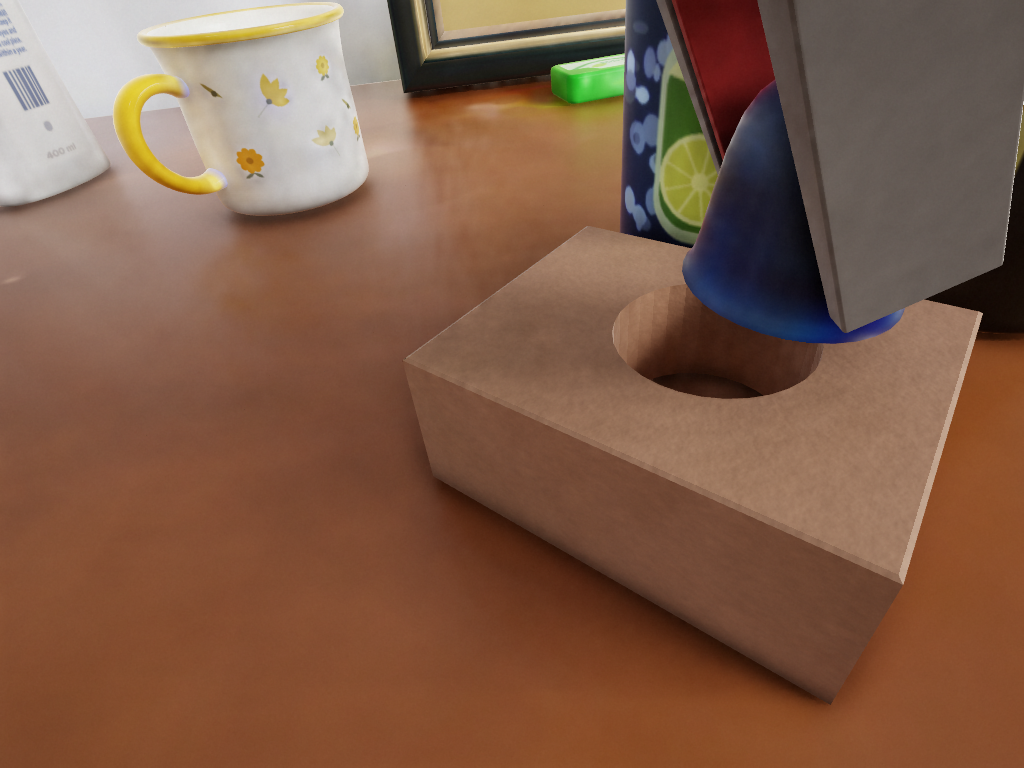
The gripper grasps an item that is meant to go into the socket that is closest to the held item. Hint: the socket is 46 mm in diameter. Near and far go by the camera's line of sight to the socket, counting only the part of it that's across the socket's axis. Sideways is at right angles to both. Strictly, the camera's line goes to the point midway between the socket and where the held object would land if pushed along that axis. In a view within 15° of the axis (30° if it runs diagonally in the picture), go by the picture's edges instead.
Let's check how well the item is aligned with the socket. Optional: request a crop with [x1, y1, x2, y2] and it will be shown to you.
[424, 100, 1024, 700]
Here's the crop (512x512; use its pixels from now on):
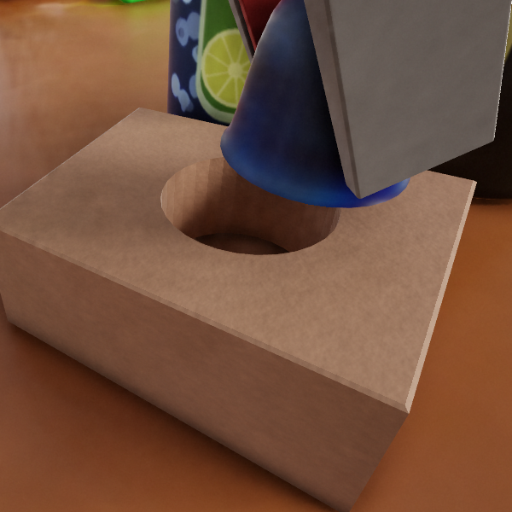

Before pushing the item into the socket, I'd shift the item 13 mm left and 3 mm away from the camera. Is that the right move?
No. Swing the item's upper end 5 degrees left, pivoting on its leading end. Then make that move, and slide it straight in.
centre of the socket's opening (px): [246, 199]
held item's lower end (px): [311, 152]
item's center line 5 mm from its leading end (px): [317, 133]
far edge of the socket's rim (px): [257, 157]
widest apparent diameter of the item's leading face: 193 px
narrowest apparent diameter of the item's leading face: 91 px
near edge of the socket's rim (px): [233, 252]
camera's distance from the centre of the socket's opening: 14.2 cm
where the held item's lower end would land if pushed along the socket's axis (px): [296, 212]
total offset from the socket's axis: 13 mm
